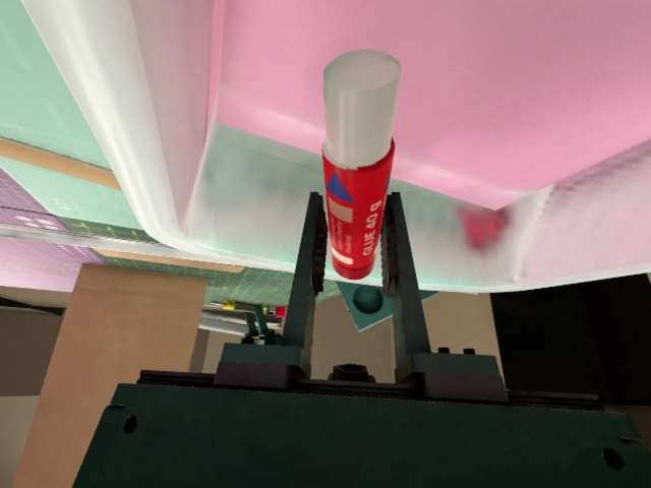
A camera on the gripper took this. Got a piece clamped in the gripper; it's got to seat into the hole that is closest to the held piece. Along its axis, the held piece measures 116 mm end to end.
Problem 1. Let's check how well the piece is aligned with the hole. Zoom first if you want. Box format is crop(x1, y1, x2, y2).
crop(290, 130, 520, 360)
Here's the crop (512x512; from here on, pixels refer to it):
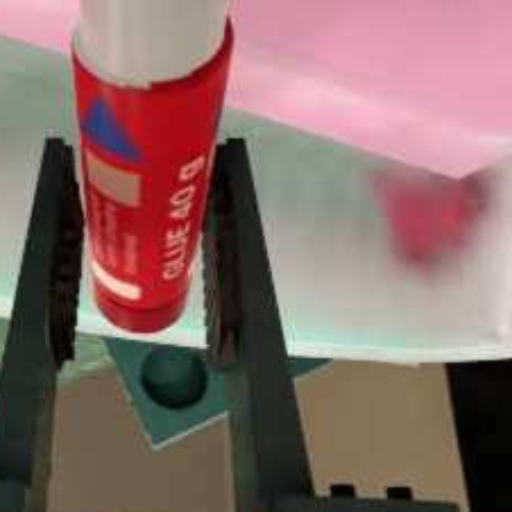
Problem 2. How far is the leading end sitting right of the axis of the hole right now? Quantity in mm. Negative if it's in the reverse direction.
-10.0
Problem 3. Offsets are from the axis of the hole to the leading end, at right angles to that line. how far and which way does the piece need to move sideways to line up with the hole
10.0 mm right
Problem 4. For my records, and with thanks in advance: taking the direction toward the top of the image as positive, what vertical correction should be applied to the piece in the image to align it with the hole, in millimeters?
-5.0 mm
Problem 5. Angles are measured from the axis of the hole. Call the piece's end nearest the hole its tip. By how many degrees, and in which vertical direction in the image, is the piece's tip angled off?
12.0° down
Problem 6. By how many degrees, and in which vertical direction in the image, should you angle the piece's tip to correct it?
12.0° up
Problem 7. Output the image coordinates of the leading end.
(139, 290)
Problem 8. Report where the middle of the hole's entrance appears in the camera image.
(173, 373)
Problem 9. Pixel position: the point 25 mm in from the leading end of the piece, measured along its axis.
(137, 241)
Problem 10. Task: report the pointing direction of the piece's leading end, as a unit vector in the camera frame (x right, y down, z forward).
[0.11, 0.55, 0.83]
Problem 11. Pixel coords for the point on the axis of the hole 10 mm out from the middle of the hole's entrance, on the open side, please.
(173, 369)
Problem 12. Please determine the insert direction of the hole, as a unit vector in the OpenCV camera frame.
[0.13, 0.36, 0.92]
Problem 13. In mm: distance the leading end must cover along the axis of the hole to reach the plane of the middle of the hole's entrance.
Can't tell exactly when looking along the axis: probably 98 to 127 mm. A look from the side would help.
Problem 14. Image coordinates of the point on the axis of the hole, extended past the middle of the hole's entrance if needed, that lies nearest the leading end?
(175, 306)
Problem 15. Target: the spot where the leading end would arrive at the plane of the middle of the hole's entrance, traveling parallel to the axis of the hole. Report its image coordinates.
(149, 362)
